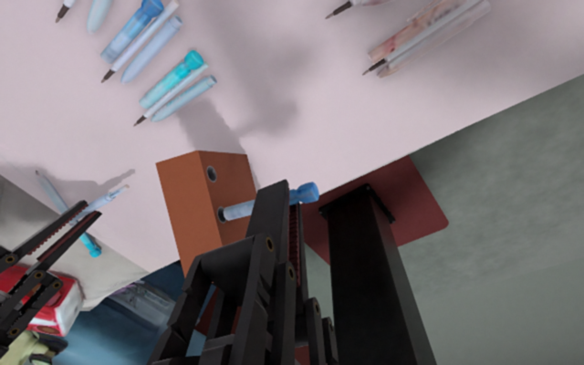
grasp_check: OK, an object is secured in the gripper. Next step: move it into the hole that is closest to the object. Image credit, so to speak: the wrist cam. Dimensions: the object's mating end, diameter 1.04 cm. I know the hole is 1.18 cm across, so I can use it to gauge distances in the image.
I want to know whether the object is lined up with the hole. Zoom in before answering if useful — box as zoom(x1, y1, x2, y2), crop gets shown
zoom(170, 180, 270, 280)
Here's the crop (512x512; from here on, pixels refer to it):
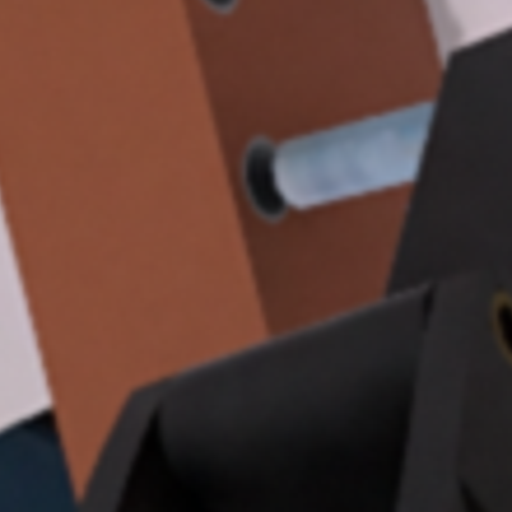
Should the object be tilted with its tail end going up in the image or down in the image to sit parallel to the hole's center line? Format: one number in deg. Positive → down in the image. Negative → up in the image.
1.4
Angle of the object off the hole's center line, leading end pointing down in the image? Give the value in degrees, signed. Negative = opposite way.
1.4
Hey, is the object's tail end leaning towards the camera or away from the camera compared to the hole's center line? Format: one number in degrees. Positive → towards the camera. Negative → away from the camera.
7.8
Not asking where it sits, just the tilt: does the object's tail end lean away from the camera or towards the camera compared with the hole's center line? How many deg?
Towards, 7.8°
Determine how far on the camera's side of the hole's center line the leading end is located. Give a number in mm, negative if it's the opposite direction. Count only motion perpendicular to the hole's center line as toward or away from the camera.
2.4
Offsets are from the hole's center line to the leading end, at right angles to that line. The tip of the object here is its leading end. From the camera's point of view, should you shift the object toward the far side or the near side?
The far side
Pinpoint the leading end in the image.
(296, 173)
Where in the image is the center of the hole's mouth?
(267, 179)
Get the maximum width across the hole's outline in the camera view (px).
75 px
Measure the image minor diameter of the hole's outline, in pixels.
39 px
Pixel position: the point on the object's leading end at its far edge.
(316, 168)
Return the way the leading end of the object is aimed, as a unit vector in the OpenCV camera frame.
[-0.89, 0.25, 0.37]
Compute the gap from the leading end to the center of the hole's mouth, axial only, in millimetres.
6.4 mm
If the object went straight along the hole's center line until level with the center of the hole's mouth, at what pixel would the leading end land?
(259, 182)
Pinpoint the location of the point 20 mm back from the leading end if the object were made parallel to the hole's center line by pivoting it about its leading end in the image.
(413, 146)
